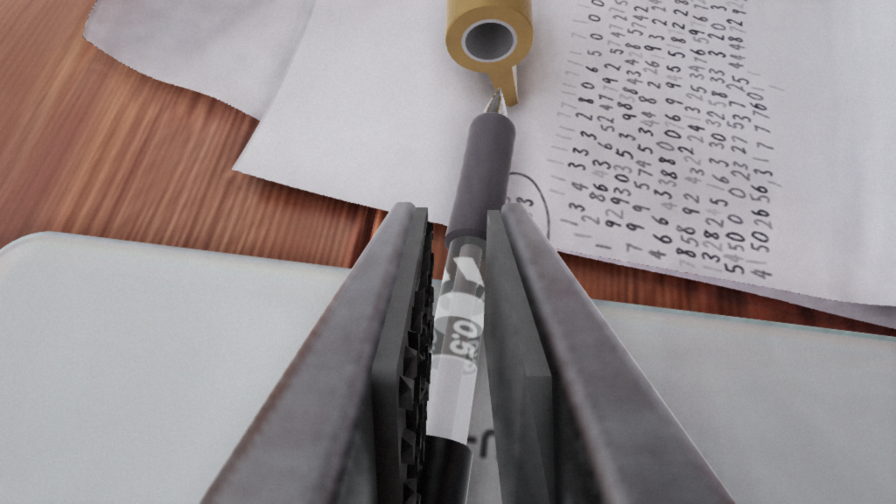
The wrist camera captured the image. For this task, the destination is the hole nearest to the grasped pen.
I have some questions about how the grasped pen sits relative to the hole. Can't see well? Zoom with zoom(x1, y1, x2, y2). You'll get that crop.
zoom(340, 0, 620, 280)
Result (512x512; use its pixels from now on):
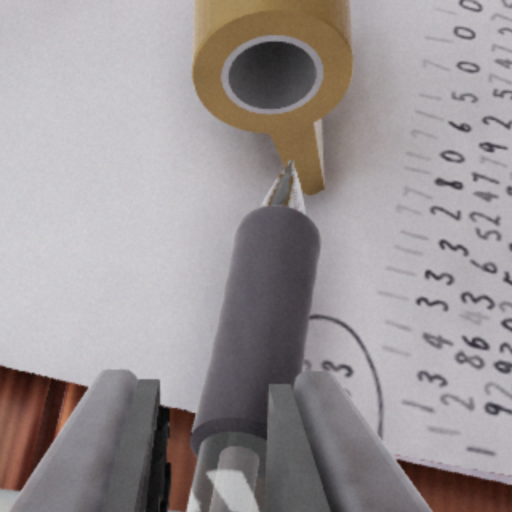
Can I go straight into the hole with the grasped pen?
No. Swing the grasped pen's back end 7 degrees right and 12 degrees away from the camera, pivoting on its leading end. Move the grasped pen 2.6 mm left and 6.9 mm toward the camera. Then slide it straight in.
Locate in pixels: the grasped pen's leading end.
[291, 161]
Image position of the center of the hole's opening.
[272, 76]
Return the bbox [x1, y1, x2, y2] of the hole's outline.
[228, 41, 316, 109]
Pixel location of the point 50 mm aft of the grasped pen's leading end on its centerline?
[243, 432]
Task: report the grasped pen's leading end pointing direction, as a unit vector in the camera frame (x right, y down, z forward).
[0.17, -0.82, 0.55]
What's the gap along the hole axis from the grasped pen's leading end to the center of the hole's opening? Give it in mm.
9.6 mm
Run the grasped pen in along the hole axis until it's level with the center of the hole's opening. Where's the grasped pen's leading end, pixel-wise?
[290, 110]
